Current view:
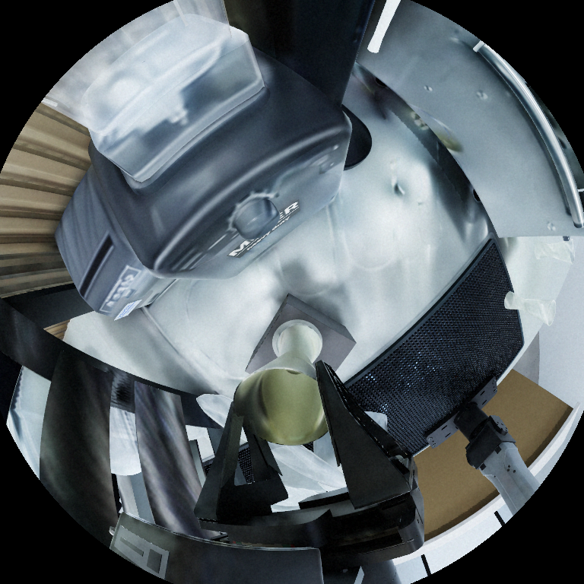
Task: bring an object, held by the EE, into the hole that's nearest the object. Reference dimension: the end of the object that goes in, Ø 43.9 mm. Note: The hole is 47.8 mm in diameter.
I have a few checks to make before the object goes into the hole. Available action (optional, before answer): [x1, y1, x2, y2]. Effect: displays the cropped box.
[220, 280, 370, 430]
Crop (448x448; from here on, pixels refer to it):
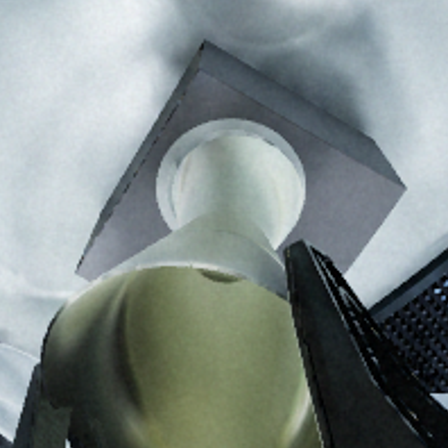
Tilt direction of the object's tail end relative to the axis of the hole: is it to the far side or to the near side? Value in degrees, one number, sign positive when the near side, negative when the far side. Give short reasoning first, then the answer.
Leading end at (236, 197)
50 mm back along its center line: (219, 272)
If it were straight, that would be at (239, 271)
The difference has a component of 1.3 px to the far side
At about 3.23 px/mm, that's 1.3 / 3.23 = 0.4 mm
Its tail end leans asin(0.4 / 50) = 0° that way
=> 0
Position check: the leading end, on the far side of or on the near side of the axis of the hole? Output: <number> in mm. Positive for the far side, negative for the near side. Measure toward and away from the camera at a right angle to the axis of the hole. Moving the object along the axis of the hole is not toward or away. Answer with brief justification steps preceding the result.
Leading end at (236, 197), hole at (230, 190)
Gap along the axis ≈ 23.2 mm
Pushed straight in, it lands at (235, 172)
Its miss has a component of 18.0 px to the near side
Scale that way ≈ 2.49 px/mm
Offset = 18.0 / 2.49 = 7.2 mm
=> -7.2
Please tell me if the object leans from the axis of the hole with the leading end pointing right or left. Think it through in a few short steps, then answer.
Leading end at (236, 197)
50 mm back along its center line: (219, 272)
If it were straight, that would be at (239, 271)
The difference has a component of 20.7 px left
At about 3.8 px/mm, that's 20.7 / 3.8 = 5.4 mm
Its tail end leans asin(5.4 / 50) = 6° that way, so its leading end points right
=> right
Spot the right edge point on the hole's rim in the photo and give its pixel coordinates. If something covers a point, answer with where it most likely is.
(295, 188)
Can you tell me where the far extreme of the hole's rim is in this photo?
(232, 247)
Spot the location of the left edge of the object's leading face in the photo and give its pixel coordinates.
(172, 196)
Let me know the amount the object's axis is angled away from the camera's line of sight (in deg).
25°
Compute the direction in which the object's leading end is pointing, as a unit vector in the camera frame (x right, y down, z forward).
[0.13, -0.17, 0.98]
